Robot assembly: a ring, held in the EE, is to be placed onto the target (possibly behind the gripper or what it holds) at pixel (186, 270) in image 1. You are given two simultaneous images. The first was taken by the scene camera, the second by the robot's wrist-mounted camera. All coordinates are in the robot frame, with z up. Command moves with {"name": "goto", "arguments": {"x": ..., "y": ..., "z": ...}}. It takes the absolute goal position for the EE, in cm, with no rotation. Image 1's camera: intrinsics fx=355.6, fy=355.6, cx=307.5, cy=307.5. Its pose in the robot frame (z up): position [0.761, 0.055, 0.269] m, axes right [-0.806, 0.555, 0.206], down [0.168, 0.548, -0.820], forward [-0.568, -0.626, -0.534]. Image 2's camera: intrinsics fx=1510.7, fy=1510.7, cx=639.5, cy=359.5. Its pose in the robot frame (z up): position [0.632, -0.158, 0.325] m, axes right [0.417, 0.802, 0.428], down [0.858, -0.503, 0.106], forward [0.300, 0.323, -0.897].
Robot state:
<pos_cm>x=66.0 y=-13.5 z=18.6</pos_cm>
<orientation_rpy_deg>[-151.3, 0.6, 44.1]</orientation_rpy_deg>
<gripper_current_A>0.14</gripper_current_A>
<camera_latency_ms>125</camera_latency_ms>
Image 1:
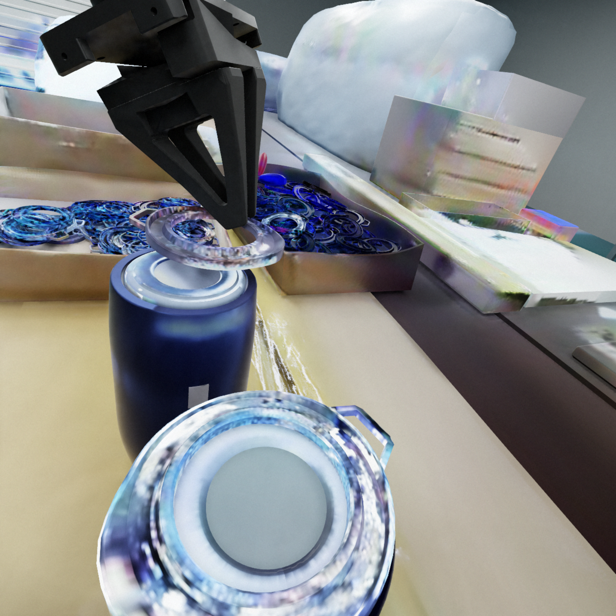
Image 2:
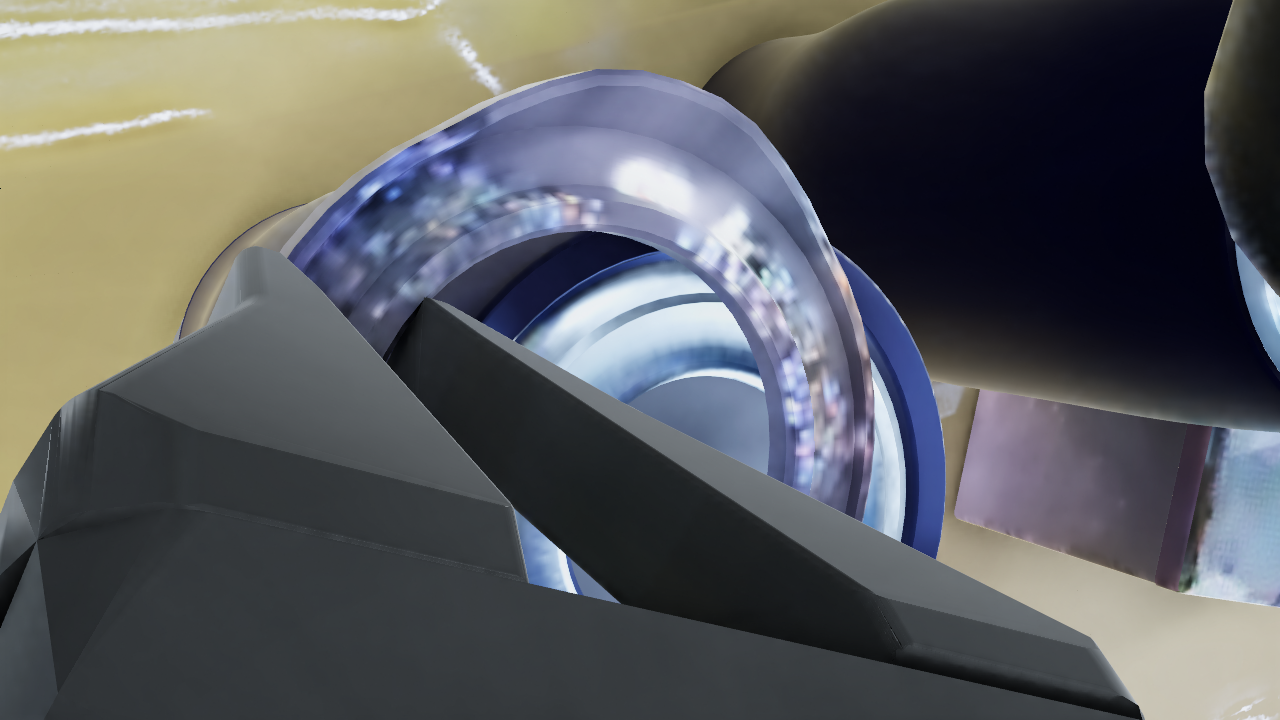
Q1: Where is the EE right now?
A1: x=66.0 y=-13.5 z=18.6
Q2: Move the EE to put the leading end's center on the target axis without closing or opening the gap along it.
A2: {"name": "goto", "arguments": {"x": 67.9, "y": -12.0, "z": 18.6}}
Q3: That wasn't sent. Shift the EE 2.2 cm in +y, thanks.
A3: {"name": "goto", "arguments": {"x": 66.0, "y": -11.3, "z": 18.6}}
